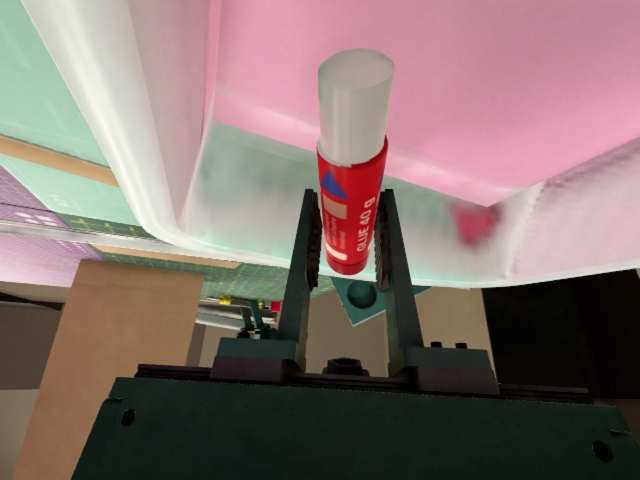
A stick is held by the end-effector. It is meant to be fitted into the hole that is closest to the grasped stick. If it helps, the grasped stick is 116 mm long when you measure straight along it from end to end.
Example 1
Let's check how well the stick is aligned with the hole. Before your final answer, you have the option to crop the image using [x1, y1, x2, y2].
[210, 60, 480, 330]
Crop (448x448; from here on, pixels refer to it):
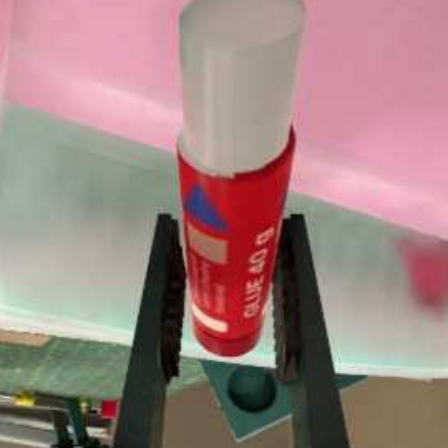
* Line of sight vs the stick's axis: 30.0°
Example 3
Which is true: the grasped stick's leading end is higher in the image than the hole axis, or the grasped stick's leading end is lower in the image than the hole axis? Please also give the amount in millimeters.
5 mm higher
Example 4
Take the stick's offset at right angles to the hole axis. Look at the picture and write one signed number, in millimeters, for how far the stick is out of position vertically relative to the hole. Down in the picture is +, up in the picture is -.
-5 mm
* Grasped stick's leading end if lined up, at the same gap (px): x=253, y=336
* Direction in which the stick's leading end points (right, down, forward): [0.11, 0.55, 0.83]
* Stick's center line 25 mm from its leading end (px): x=224, y=290
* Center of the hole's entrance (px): x=251, y=386
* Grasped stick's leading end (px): x=226, y=325
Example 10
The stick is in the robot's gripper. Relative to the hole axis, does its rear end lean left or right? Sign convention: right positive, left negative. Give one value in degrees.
1.1
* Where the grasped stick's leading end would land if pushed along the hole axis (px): x=233, y=378
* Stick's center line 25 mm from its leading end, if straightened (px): x=223, y=303
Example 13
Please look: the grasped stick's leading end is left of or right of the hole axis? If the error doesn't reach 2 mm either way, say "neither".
Left
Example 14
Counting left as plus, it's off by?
10 mm
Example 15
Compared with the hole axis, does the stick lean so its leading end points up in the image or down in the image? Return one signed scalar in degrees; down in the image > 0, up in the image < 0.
12.0
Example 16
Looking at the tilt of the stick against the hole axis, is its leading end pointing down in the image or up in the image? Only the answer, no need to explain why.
Down
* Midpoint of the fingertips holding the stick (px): x=228, y=241
